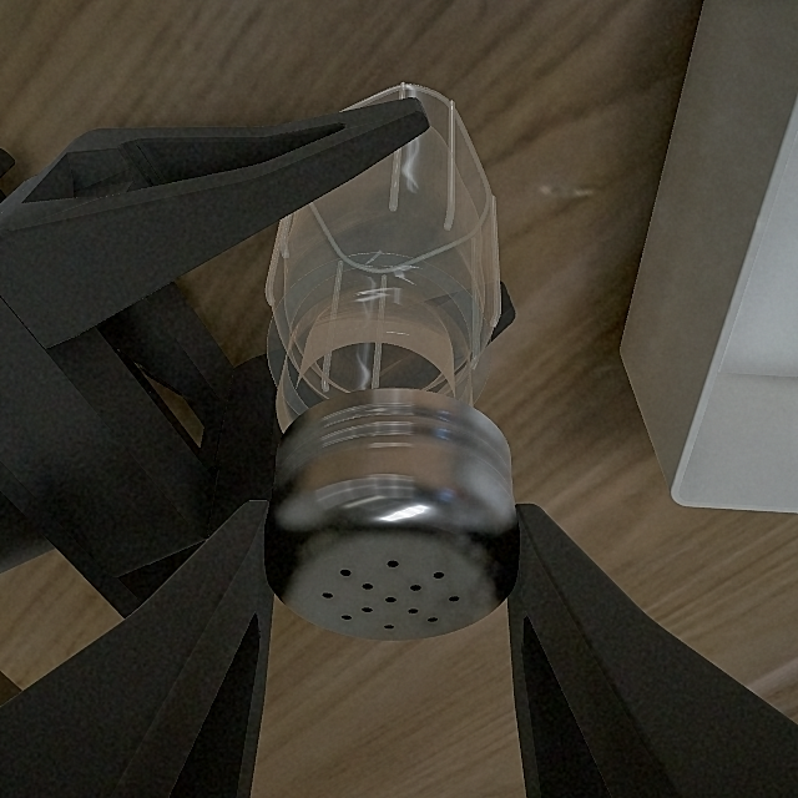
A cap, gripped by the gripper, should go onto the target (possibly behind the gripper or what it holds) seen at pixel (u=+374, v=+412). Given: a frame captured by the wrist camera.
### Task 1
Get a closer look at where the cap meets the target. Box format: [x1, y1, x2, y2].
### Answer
[200, 200, 620, 620]
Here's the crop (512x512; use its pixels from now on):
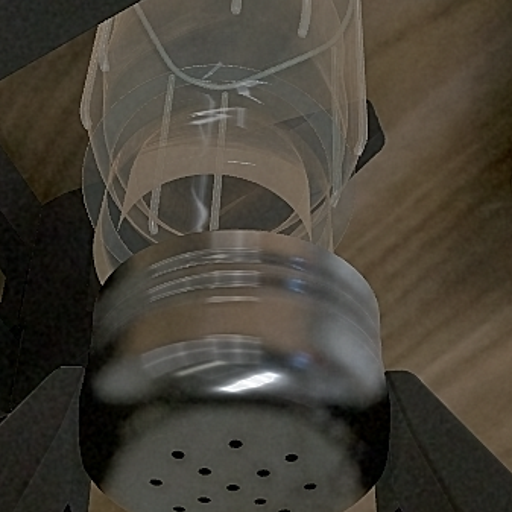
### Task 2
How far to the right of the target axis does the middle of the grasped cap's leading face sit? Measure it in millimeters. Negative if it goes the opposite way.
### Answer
3.3
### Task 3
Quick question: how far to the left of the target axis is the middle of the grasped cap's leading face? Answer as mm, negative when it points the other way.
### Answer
-3.3
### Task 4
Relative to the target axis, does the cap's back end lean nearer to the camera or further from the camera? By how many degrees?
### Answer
13.2 deg further
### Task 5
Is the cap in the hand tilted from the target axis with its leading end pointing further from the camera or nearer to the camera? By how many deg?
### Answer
13.2 deg nearer
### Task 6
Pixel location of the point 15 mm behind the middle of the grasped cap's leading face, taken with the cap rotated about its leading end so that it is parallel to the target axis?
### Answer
(232, 414)
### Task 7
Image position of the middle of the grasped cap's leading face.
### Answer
(236, 324)
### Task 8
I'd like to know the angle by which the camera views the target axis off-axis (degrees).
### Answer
35.9
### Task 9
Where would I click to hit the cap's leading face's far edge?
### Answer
(228, 403)
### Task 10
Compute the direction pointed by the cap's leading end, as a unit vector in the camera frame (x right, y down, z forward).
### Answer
[0.01, -0.74, 0.67]
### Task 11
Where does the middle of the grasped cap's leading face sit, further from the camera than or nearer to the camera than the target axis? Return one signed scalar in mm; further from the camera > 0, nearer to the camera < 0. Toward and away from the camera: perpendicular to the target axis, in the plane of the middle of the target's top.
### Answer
1.5
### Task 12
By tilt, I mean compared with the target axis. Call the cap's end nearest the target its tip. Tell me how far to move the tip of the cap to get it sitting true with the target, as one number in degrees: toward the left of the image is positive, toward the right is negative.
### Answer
-1.8°
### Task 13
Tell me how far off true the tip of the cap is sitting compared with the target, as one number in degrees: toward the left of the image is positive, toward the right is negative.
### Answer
1.8°
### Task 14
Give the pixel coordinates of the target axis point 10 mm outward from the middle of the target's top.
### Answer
(209, 309)
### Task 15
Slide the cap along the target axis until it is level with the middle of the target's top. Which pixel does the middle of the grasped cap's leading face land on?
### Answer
(239, 270)
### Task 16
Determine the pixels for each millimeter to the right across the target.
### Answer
8.0
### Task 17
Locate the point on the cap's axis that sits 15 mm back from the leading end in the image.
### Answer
(234, 435)
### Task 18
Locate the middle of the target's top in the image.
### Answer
(213, 259)
